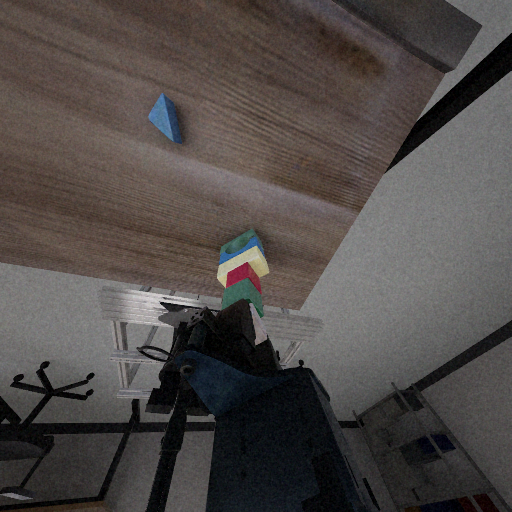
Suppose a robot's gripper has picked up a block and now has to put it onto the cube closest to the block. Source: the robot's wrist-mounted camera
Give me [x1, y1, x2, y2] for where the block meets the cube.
[190, 260, 290, 360]
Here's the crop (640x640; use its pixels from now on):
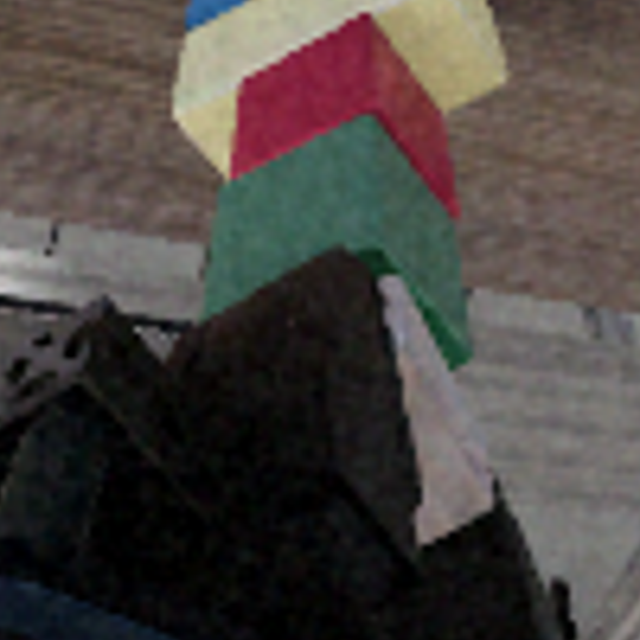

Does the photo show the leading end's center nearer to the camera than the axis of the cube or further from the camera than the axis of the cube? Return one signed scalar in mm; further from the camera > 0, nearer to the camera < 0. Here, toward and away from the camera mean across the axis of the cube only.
0.2

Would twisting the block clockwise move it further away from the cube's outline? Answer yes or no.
Yes

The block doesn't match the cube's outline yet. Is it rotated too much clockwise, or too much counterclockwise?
It's rotated too much clockwise.

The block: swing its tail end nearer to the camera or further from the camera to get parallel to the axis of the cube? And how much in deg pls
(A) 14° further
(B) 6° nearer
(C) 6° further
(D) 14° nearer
A

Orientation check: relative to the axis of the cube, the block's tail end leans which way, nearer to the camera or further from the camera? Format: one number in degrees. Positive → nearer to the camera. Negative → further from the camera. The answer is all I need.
14

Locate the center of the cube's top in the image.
[340, 346]

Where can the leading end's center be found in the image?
[340, 397]

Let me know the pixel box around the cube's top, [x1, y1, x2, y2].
[192, 239, 480, 440]

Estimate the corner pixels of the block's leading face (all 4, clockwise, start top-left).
[187, 362], [397, 267], [484, 431], [286, 519]

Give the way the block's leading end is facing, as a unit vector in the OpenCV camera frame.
[-0.10, -0.28, 0.95]

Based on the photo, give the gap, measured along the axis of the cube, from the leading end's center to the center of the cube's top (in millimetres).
8.4 mm

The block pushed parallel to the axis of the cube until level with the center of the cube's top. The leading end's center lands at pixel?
[338, 347]
